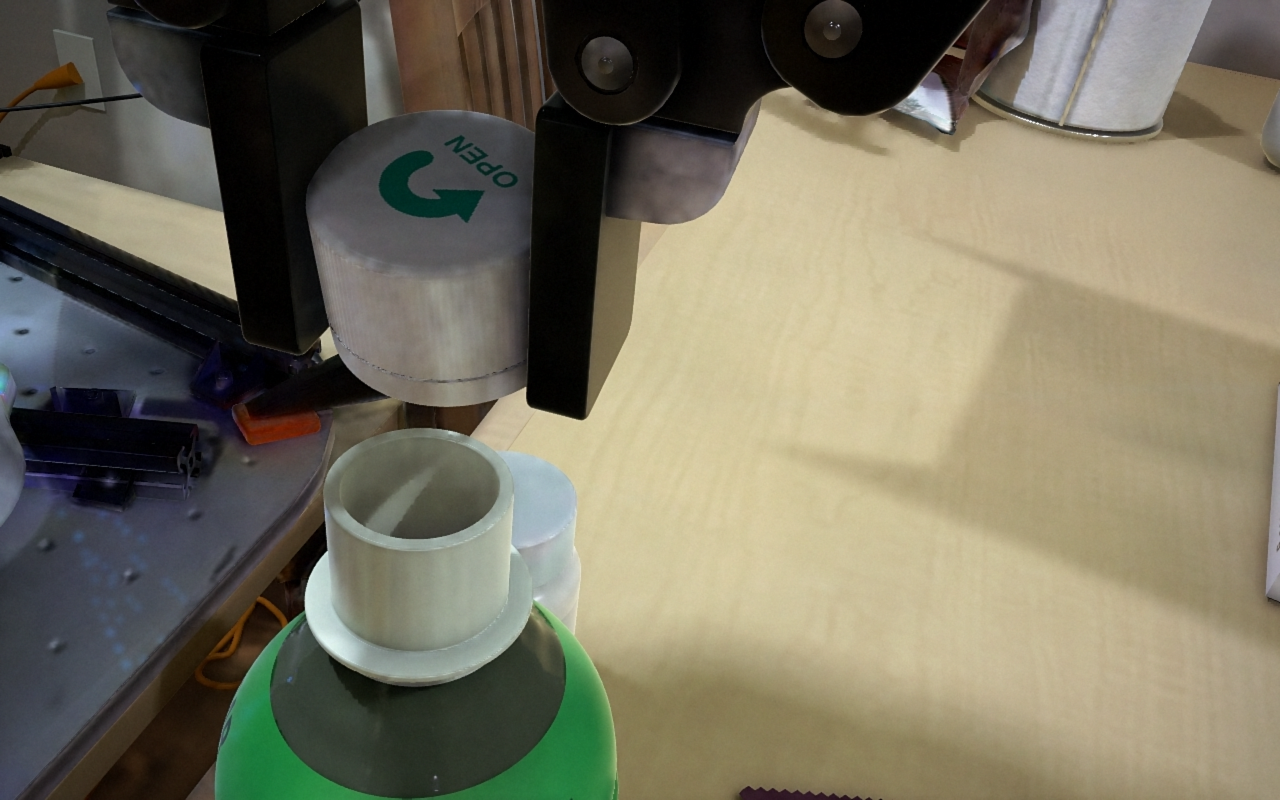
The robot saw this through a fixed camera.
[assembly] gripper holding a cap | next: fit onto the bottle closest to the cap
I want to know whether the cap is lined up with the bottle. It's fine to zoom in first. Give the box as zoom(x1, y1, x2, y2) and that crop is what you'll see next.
zoom(100, 130, 720, 750)
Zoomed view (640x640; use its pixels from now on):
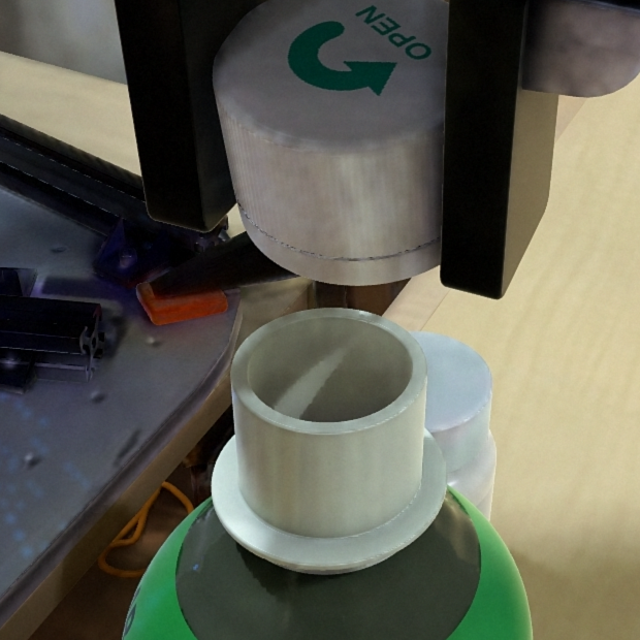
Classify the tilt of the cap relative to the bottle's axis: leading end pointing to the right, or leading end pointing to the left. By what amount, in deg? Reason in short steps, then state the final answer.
Leading end at (367, 190)
20 mm back along its center line: (351, 60)
If it were straight, that would be at (369, 38)
The difference has a component of 18.7 px to the left
At about 9.21 px/mm, that's 18.7 / 9.21 = 2.0 mm
Its top leans asin(2.0 / 20) = 6° that way, so its leading end points to the right
=> right, 6 deg
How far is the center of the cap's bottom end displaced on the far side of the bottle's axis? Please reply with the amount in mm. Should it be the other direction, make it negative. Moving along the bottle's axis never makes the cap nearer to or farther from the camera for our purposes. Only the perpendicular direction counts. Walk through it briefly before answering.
Leading end at (367, 190), bottle at (330, 365)
Gap along the axis ≈ 23.7 mm
Pushed straight on, it lands at (365, 340)
Its miss has a component of 24.5 px further from the camera
Scale that way ≈ 4.84 px/mm
Offset = 24.5 / 4.84 = 5.1 mm
=> 5.1
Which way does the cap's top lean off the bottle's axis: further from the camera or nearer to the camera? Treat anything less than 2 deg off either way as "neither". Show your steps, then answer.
If it were straight, the cap would be seen about 58° from end-on
It's seen about 45° from end-on
Its top leans 58 - 45 = 13° nearer to the camera, so its leading end points further from the camera
=> nearer
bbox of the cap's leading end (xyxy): [239, 107, 492, 286]
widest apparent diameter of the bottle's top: 197 px
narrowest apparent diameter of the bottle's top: 126 px
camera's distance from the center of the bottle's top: 14.7 cm
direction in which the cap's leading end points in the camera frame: [-0.04, 0.64, 0.76]
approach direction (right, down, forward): [-0.11, 0.81, 0.58]
